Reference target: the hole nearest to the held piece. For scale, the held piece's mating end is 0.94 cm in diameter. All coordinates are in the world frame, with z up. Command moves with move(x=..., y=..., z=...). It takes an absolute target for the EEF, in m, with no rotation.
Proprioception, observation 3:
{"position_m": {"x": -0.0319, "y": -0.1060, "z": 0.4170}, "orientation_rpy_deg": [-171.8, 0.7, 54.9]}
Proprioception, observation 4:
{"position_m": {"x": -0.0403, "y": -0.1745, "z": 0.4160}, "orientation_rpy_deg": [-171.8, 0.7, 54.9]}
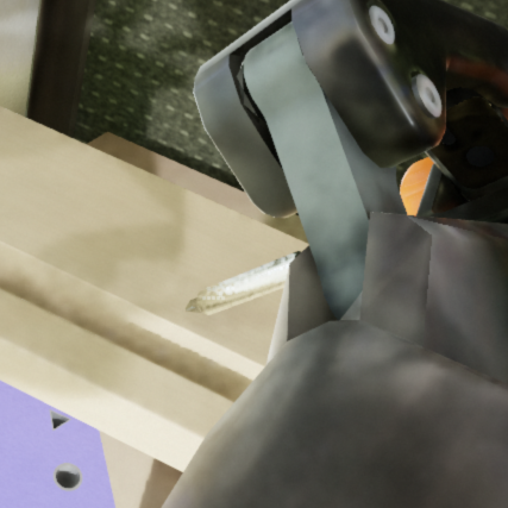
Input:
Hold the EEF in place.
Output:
move(x=-0.0403, y=-0.1745, z=0.4160)
